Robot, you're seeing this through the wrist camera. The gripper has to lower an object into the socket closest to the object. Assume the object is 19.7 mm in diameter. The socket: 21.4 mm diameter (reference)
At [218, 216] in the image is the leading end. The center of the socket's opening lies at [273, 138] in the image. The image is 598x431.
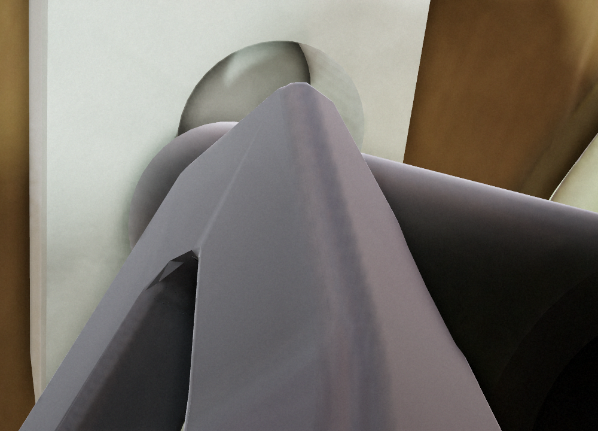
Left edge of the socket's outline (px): [177, 149]
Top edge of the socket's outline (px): [272, 40]
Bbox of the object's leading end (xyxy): [125, 122, 302, 307]
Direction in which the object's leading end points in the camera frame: [-0.43, -0.19, 0.88]
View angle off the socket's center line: 25.7 degrees
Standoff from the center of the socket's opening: 6.6 mm
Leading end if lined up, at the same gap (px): [293, 158]
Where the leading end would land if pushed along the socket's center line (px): [203, 192]

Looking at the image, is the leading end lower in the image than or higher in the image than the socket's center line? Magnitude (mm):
Lower, 5.3 mm

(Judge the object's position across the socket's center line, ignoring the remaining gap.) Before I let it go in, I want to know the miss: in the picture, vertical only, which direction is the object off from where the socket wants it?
Down

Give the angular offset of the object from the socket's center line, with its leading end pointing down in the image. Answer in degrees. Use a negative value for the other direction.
10.9

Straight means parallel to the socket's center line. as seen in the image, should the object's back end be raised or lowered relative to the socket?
it should be lowered.

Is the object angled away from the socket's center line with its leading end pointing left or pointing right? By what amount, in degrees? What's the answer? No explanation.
Left, 7.1 degrees
